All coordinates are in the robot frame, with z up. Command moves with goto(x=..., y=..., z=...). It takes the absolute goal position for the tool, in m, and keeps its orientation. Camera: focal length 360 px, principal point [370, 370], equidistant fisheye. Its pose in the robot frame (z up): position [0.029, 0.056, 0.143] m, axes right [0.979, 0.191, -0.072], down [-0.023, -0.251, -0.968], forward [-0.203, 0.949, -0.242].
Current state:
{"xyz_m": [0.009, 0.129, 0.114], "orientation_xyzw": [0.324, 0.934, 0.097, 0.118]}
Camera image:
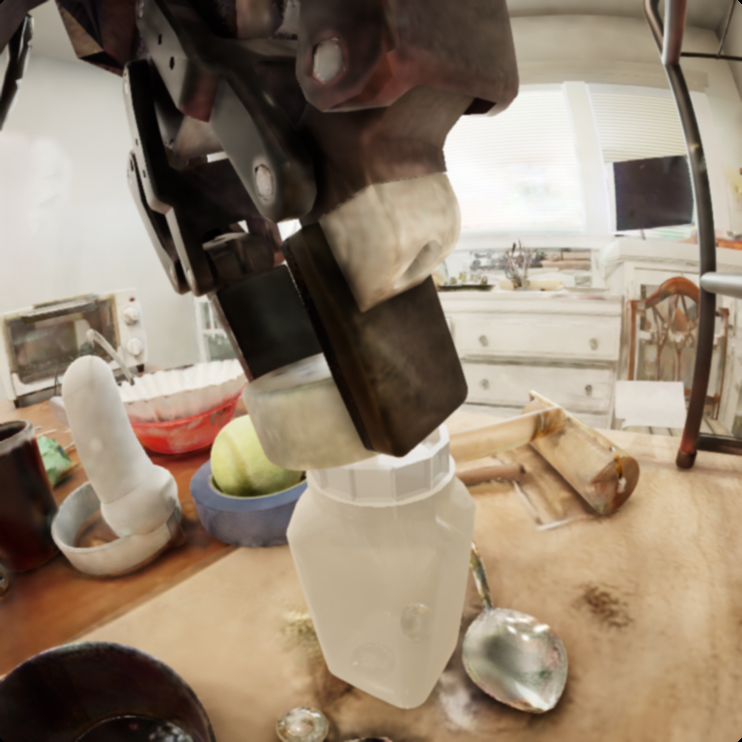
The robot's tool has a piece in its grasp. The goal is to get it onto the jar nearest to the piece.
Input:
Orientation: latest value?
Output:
[0.324, 0.934, 0.097, 0.118]
